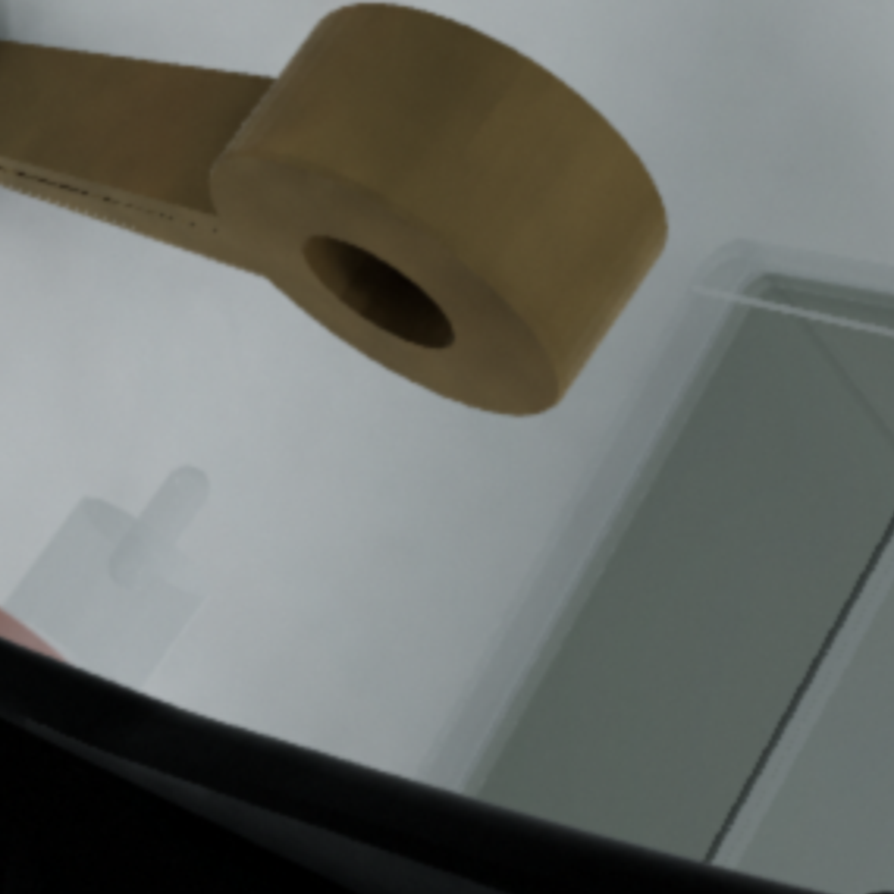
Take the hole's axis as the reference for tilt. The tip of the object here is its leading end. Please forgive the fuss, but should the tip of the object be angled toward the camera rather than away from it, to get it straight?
Yes
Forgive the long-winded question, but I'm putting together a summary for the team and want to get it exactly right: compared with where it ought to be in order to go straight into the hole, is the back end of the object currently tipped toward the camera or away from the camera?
Toward
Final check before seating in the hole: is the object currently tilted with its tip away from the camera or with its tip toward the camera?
It is tilted with its tip 8° away from the camera.
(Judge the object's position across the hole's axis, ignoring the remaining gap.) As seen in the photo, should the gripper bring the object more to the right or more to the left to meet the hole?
It should bring it more to the right.
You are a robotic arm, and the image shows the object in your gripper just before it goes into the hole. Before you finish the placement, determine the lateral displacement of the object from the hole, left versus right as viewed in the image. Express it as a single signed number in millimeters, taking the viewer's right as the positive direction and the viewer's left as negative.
-3.3 mm
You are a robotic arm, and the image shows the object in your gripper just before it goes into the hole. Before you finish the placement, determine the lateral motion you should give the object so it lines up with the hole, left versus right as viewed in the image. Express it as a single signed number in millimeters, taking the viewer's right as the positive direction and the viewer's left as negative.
+3.3 mm
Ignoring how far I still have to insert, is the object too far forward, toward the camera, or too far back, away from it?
It's too far forward.
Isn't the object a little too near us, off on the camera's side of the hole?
Yes
